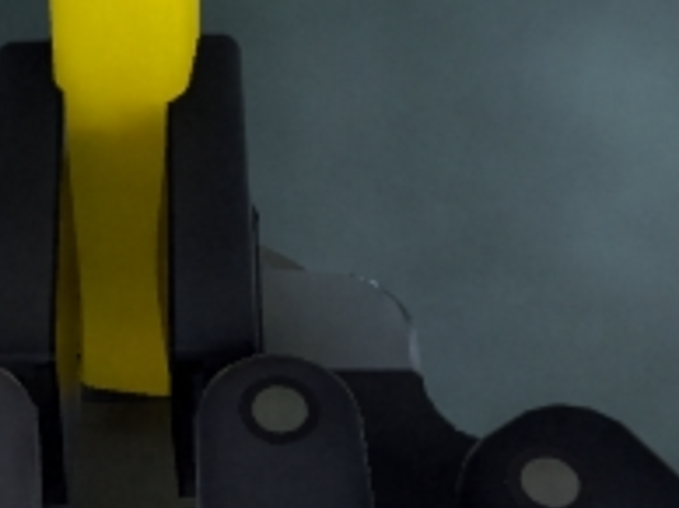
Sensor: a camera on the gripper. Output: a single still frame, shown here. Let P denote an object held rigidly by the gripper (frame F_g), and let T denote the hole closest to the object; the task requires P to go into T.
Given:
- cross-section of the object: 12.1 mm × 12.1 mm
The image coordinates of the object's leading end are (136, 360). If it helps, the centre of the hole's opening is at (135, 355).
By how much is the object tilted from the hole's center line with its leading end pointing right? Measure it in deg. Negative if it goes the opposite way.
-3

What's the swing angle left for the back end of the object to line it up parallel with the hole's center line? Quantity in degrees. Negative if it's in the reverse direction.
3

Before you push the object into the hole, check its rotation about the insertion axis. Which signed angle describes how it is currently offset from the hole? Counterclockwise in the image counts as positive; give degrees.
-9°

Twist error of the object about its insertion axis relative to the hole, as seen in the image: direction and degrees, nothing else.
clockwise 9°

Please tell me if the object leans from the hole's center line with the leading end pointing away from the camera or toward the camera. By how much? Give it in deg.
away, 5°

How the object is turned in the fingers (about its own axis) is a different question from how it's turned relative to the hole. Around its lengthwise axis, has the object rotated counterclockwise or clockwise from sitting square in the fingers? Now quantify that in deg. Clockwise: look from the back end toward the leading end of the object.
clockwise, 10°

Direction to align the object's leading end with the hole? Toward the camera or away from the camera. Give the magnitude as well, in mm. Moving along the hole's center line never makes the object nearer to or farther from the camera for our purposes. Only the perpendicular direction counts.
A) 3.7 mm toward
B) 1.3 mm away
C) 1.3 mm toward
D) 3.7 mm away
D

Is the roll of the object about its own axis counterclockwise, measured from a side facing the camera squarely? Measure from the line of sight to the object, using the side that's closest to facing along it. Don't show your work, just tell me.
no
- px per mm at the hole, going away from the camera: 6.3
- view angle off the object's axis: 45°
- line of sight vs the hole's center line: 51°
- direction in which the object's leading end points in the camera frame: [0.04, 0.86, 0.50]
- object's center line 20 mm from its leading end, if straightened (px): (118, 195)
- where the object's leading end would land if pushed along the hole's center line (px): (138, 379)
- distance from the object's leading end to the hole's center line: 3.7 mm
